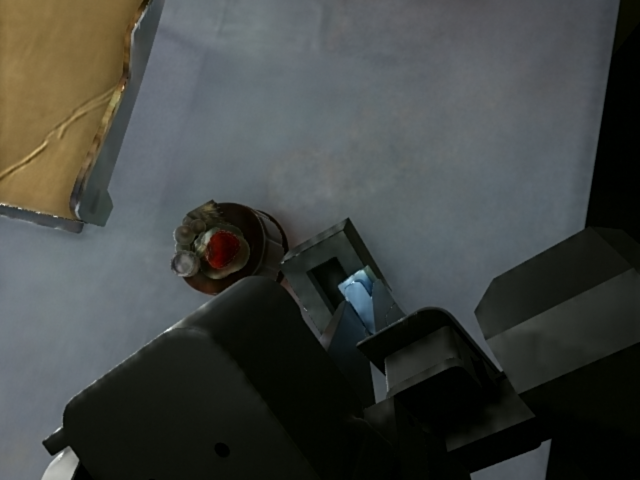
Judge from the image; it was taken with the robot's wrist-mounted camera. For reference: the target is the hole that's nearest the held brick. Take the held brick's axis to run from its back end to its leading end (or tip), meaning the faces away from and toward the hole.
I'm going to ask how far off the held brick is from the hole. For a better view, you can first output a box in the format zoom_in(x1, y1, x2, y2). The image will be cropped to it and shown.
zoom_in(250, 200, 450, 400)
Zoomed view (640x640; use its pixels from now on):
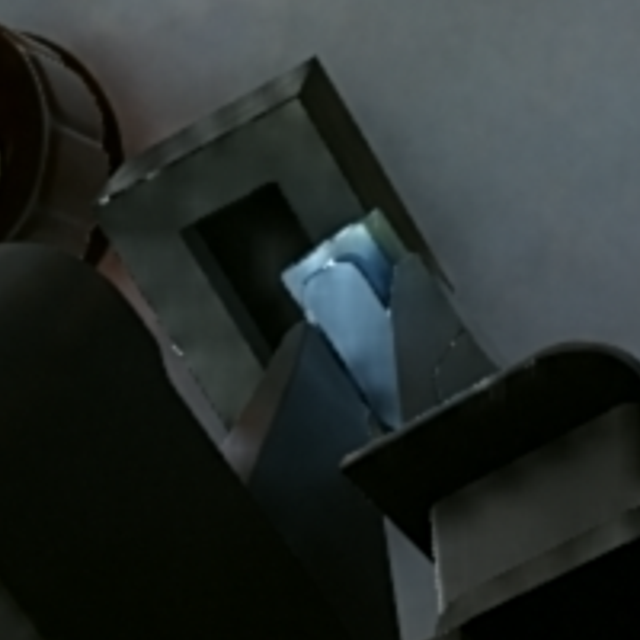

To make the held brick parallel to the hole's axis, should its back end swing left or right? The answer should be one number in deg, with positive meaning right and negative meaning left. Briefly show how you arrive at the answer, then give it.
Leading end at x=393, y=318
10 mm back along its center line: x=377, y=337
If it were straight, that would be at x=390, y=345
The difference has a component of 14.1 px left
At about 6.76 px/mm, that's 14.1 / 6.76 = 2.1 mm
Its back end leans asin(2.1 / 10) = 12° that way, so its leading end points right
Answer: +12

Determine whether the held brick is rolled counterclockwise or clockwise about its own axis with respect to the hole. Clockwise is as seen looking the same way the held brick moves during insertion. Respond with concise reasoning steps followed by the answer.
Across its leading end, its midline runs from x=337, y=233 to x=450, y=404
Matched to the hole, that would run from x=346, y=228 to x=440, y=408
So it's rolled about 6° counterclockwise
Answer: counterclockwise
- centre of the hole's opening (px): x=279, y=293
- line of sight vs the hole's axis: 24°
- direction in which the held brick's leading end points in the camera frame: [0.35, -0.15, 0.92]
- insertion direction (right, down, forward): [0.17, -0.27, 0.95]
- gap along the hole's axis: 4.2 mm
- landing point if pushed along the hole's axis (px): x=394, y=308
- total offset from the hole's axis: 18.6 mm
